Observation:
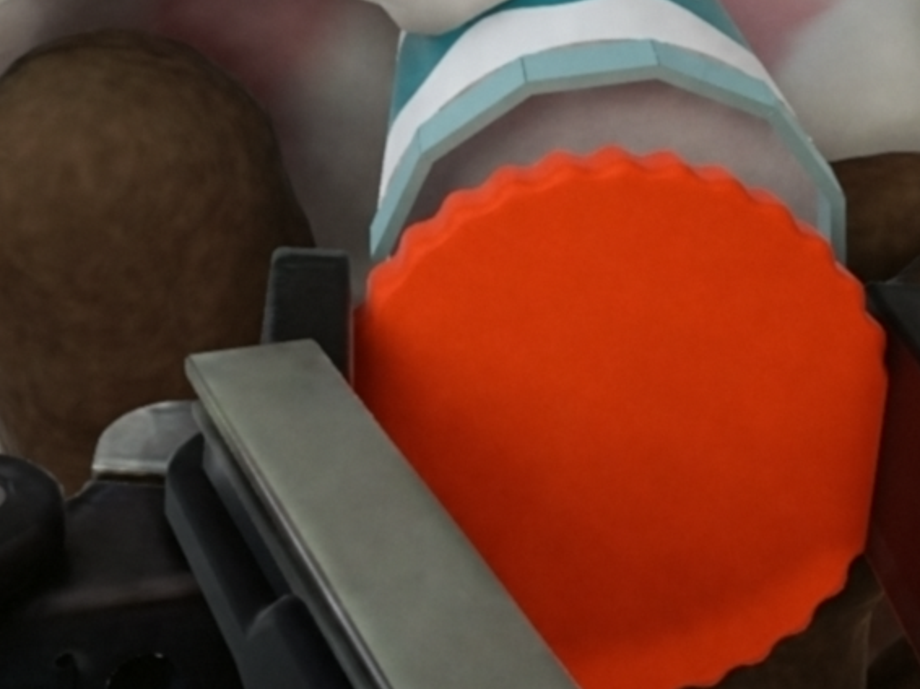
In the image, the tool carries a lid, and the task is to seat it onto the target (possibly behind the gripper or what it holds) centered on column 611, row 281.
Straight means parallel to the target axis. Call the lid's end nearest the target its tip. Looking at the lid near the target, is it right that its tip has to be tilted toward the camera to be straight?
Yes
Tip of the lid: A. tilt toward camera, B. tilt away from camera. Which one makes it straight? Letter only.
A
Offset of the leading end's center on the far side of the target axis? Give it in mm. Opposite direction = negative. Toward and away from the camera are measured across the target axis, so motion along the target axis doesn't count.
8
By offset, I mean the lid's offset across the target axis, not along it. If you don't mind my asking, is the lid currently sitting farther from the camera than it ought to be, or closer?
farther
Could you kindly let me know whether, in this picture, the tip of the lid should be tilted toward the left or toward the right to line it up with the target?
The tip should be tilted toward the right.
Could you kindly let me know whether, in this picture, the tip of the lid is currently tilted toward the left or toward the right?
The tip is tilted toward the left.
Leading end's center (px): (602, 416)
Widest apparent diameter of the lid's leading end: 559 px
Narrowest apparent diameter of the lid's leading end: 520 px
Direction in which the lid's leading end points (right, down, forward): [-0.04, -0.23, 0.97]
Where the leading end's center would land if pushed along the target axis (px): (590, 357)
